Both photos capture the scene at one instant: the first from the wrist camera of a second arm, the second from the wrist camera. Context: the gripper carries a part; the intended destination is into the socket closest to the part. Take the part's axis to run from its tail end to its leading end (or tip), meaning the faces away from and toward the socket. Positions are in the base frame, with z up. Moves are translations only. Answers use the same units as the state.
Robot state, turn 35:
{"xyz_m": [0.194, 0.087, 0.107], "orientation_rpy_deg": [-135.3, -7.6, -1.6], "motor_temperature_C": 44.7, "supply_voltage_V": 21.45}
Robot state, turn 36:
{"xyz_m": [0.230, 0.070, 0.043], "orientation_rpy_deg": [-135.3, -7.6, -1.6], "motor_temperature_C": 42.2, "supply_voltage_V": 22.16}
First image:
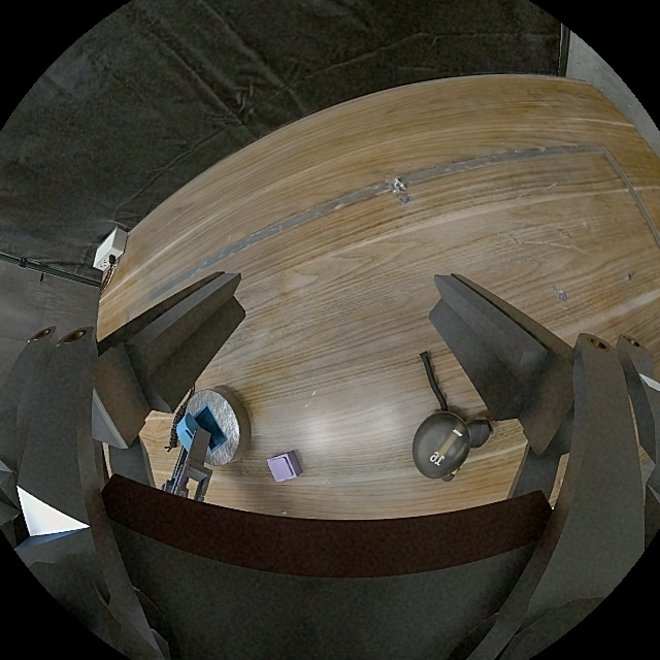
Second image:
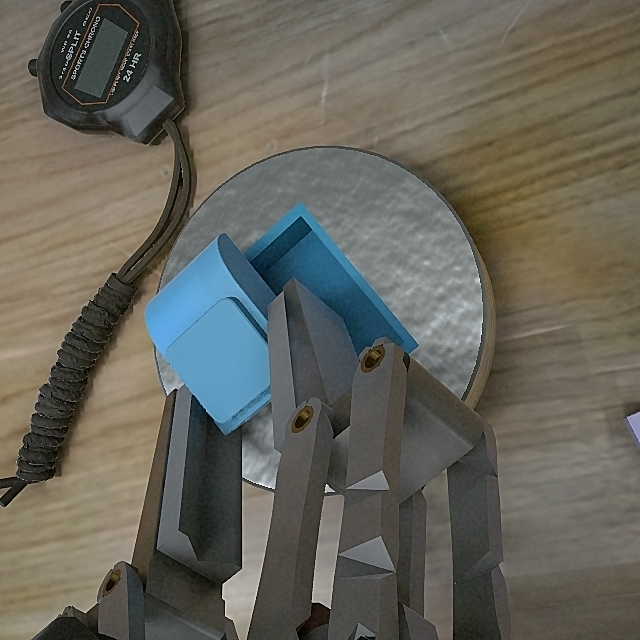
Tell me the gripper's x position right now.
0.230 m
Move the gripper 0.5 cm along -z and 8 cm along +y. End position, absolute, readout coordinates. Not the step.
[0.230, 0.150, 0.038]
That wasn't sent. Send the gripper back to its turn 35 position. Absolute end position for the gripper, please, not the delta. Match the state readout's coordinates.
[0.194, 0.087, 0.107]
